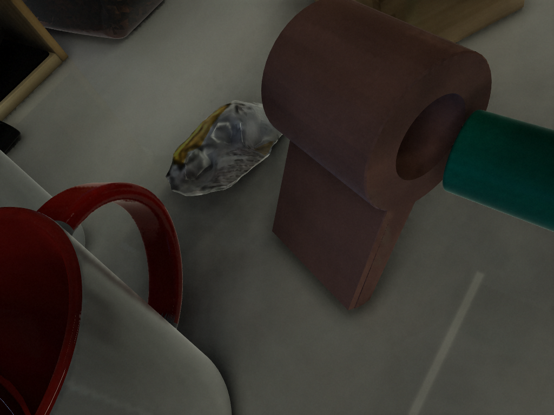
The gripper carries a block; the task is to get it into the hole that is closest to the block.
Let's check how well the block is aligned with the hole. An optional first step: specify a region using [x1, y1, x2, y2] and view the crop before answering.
[334, 40, 554, 260]
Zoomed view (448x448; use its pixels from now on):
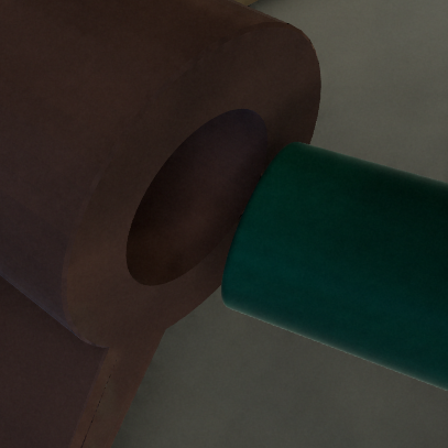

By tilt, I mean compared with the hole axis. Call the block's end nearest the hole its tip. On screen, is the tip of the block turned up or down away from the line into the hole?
down

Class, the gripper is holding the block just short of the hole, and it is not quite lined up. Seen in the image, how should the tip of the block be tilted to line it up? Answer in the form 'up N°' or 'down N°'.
up 12°

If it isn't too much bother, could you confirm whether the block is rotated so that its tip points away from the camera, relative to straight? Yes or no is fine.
No

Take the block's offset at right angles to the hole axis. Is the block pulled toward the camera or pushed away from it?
pushed

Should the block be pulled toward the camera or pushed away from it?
pulled

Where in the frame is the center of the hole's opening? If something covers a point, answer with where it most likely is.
(198, 201)

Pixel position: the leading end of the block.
(258, 225)

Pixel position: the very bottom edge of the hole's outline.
(141, 284)

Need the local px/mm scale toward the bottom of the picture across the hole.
6.5

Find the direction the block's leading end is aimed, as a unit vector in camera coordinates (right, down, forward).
[-0.78, -0.38, 0.50]

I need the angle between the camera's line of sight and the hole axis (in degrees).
63 deg

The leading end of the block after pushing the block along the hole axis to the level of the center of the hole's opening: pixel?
(223, 204)
